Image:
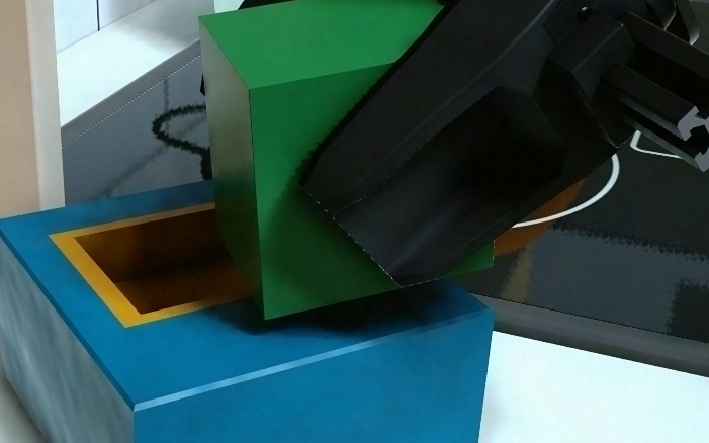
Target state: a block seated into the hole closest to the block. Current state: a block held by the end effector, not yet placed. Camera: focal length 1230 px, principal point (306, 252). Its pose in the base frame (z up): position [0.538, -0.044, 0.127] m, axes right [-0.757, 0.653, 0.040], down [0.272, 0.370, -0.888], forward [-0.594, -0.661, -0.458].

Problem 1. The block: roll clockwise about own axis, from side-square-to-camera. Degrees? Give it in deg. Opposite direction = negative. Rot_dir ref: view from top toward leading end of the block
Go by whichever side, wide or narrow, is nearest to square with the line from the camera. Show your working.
Across its leading end, its midline runs from (239, 273) to (457, 225)
Square to the camera, that would run from (235, 251) to (467, 246)
So it's rolled about 20° anticlockwise
Answer: -20

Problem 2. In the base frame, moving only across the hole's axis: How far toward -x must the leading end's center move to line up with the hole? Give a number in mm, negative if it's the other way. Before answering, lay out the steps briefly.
Move to the right ≈ -22.1 mm, along [-0.76, 0.65, 0.00]
Move further from the camera ≈ 11.8 mm, along [-0.65, -0.76, 0.00]
x: -22.1 × -0.76 + 11.8 × -0.65 = 9.1 mm
Answer: -9.1

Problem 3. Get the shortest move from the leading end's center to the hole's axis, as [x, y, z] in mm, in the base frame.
[9.1, -23.4, 0.0]

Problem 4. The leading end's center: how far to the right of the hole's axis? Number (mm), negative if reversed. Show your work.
Leading end at (351, 248), hole at (216, 249)
Gap along the axis ≈ 7.0 mm
Pushed straight in, it lands at (348, 287)
Its miss has a component of 133.2 px to the right
Scale that way ≈ 6.03 px/mm
Offset = 133.2 / 6.03 = 22.1 mm
Answer: +22.1

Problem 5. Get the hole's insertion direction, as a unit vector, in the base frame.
[0.00, 0.00, -1.00]

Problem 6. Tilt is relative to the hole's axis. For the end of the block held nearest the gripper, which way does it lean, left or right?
left

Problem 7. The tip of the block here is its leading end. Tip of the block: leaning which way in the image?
Right

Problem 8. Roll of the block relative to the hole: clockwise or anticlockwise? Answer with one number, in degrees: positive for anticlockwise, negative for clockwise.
-11

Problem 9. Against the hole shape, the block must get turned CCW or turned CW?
CCW

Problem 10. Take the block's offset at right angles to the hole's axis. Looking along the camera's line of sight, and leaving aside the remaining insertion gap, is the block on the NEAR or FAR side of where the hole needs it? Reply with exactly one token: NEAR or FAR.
NEAR

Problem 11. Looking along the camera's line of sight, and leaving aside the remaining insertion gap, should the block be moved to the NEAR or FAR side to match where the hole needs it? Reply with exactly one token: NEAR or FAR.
FAR

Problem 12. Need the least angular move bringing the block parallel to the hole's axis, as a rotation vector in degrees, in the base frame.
[2, -8, 0]

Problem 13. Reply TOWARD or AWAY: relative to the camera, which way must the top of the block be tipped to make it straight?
AWAY
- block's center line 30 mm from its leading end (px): (347, 77)
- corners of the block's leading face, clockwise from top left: (217, 231), (425, 187), (492, 267), (264, 320)
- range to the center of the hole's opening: 21.0 cm
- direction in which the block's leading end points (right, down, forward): [0.04, 0.83, 0.56]
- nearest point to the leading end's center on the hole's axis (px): (216, 212)
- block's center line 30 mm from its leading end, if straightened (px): (362, 68)
